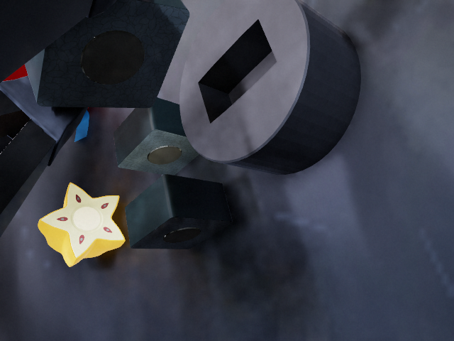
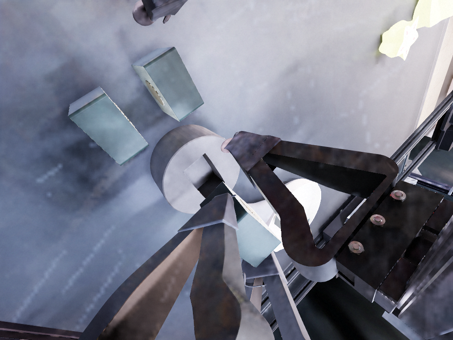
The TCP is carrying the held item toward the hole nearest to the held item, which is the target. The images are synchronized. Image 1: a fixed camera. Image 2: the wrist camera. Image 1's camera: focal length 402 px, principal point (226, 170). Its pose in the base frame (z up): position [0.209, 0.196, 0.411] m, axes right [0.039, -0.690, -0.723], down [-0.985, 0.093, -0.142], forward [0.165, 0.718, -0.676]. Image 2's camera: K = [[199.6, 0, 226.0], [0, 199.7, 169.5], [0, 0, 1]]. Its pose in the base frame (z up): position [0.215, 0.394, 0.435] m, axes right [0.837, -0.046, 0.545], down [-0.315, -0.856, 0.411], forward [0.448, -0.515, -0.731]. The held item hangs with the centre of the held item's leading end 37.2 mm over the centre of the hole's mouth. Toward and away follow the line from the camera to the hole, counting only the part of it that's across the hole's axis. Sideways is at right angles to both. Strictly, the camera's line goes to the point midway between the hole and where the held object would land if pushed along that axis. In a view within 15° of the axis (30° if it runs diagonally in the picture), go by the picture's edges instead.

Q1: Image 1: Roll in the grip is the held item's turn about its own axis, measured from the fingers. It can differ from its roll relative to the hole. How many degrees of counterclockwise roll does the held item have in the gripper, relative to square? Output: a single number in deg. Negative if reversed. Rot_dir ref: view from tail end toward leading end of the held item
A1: +8

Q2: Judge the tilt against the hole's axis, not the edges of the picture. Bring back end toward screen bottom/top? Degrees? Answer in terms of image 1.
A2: Toward screen top, 14°

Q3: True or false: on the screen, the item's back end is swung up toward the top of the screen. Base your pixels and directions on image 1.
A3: False

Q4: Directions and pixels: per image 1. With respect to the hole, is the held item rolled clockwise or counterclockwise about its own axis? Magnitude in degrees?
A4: counterclockwise, 10°

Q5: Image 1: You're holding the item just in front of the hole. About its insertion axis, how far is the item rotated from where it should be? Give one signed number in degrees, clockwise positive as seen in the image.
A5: -10°

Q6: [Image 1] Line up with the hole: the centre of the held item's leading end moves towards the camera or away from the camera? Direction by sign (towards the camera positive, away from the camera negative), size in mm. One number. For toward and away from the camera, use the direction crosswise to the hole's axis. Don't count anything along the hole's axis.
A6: -4.3

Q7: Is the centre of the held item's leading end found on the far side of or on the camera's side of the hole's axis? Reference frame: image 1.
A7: camera's side

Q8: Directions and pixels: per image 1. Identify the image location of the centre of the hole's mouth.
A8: (233, 73)

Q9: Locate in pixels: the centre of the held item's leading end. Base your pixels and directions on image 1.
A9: (158, 43)

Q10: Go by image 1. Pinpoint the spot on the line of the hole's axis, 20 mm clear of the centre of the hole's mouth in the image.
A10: (193, 56)

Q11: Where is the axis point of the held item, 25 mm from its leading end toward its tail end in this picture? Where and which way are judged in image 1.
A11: (79, 33)

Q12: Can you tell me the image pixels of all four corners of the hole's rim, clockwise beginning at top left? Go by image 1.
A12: (257, 17), (277, 62), (210, 124), (197, 81)

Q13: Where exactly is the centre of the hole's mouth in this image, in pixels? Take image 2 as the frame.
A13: (205, 177)

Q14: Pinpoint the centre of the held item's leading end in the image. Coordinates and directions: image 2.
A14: (227, 206)

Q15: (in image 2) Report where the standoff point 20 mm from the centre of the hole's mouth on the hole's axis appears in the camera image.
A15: (218, 189)

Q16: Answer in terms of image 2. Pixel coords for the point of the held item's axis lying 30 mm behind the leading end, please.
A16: (246, 234)

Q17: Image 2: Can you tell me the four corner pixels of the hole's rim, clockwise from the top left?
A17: (182, 172), (205, 152), (225, 182), (205, 199)

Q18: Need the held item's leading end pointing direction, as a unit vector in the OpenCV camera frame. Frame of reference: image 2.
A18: [-0.35, -0.36, 0.86]

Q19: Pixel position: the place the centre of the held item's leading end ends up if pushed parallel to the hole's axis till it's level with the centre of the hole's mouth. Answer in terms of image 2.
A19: (203, 182)

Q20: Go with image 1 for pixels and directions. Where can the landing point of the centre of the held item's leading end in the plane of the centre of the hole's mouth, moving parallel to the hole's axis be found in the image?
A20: (239, 77)
